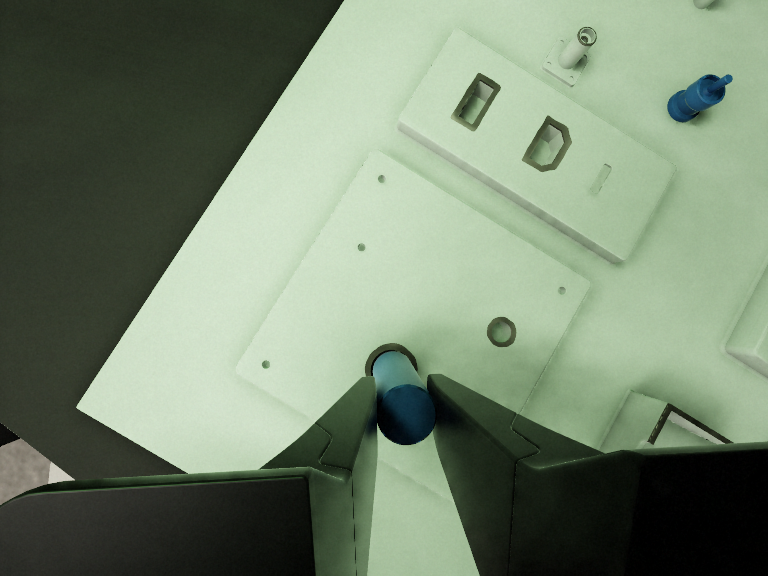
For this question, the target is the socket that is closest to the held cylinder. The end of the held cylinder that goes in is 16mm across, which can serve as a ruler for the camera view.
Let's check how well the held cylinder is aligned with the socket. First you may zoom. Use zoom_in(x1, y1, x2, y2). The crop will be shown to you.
zoom_in(330, 340, 440, 450)
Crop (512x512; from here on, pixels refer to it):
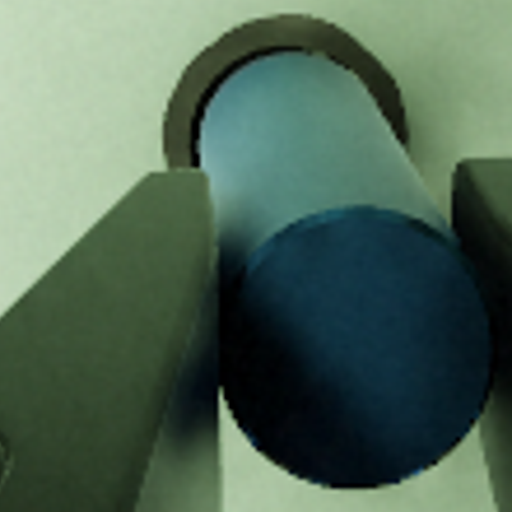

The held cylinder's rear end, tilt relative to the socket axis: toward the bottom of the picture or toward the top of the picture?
down

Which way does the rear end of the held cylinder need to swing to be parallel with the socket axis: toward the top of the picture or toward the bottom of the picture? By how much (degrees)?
2° up

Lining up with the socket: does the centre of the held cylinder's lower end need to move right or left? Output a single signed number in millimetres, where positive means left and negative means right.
0

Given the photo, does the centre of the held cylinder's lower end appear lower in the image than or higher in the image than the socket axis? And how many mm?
1 mm higher

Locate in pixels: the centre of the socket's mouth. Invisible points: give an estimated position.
(285,142)

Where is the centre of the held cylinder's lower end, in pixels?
(291,143)

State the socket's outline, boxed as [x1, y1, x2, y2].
[188, 45, 382, 240]

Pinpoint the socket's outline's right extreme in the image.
(382,141)

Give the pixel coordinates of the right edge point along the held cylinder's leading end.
(384,142)

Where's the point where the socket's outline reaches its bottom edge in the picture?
(285,241)

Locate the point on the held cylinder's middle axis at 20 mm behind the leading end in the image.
(311,206)

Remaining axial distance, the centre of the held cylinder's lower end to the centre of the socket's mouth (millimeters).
Unclear when looking along the axis: about 0 to 10 mm. A look from the side would settle it.

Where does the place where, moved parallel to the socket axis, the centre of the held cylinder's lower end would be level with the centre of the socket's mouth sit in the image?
(289,136)
